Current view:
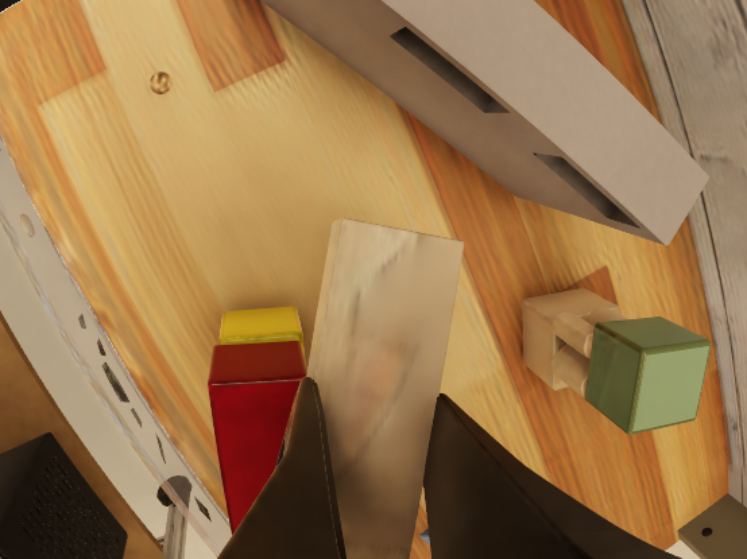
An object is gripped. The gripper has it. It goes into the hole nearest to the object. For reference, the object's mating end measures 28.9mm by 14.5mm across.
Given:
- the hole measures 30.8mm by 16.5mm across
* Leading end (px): [397, 230]
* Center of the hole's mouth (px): [448, 72]
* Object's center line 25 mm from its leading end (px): [379, 336]
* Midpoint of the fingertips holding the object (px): [367, 394]
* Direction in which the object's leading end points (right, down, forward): [0.17, -0.98, 0.11]
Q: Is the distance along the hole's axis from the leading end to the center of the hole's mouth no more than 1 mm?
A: No
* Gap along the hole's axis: 36.6 mm
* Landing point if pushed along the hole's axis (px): [487, 105]
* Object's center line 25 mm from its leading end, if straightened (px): [336, 316]
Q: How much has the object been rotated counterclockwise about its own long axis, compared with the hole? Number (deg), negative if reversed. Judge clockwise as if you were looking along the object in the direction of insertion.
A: 4
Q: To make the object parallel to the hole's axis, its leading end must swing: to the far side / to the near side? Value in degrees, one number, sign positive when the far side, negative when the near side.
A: -8
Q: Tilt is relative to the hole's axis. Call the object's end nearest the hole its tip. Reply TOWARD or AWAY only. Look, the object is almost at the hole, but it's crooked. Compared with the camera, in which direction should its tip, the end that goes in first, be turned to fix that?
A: TOWARD
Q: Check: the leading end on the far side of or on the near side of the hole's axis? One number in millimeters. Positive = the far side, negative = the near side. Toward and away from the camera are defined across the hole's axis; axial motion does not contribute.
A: 3.7
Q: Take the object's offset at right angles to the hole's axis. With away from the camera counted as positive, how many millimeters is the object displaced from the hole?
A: 3.7 mm
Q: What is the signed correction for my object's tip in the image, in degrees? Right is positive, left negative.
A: 25°
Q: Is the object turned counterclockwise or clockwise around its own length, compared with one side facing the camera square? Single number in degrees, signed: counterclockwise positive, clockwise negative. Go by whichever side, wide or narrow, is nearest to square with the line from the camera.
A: -14
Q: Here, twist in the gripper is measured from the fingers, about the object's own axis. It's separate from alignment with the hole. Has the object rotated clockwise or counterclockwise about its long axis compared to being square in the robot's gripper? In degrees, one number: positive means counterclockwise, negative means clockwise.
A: -1
